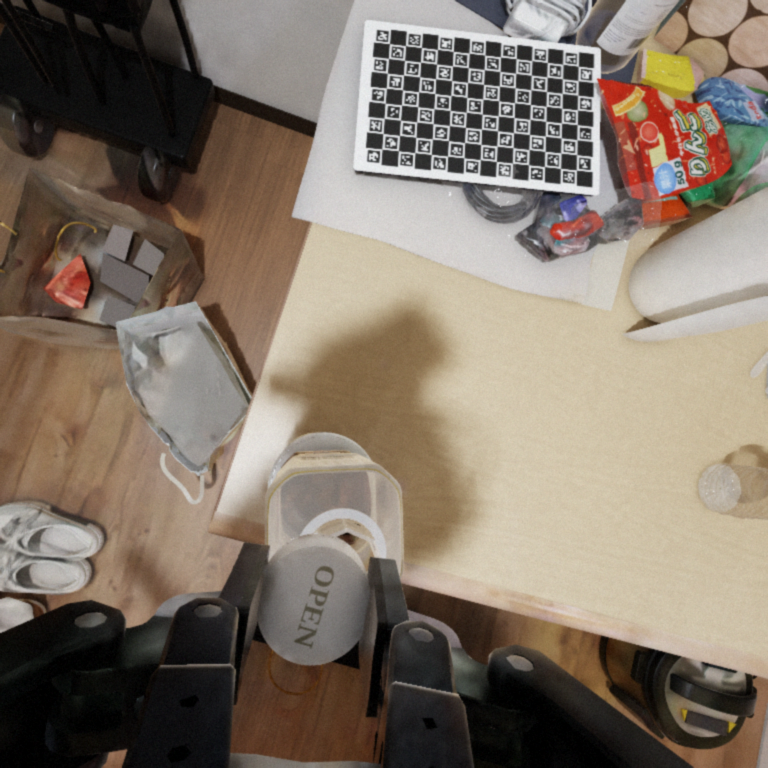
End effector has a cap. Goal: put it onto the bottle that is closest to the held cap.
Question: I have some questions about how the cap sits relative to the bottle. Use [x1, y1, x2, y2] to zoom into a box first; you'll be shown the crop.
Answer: [210, 470, 500, 760]
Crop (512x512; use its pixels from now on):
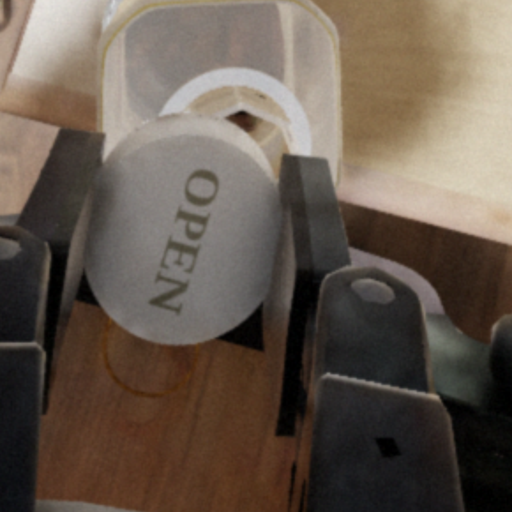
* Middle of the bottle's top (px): (239, 174)
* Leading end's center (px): (184, 206)
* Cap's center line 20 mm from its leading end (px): (184, 239)
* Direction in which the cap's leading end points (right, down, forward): [-0.13, 0.15, 0.98]
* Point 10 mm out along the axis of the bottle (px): (243, 190)
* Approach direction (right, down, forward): [-0.15, 0.09, 0.98]
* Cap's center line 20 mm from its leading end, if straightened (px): (186, 248)
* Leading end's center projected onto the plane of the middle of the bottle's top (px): (183, 187)
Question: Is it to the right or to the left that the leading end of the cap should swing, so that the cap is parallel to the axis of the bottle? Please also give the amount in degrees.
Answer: Left, 1°
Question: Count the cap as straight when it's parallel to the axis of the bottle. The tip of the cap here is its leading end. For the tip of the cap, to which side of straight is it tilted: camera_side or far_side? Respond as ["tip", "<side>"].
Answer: ["tip", "far_side"]
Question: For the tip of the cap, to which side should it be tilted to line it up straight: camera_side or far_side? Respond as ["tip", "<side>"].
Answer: ["tip", "camera_side"]
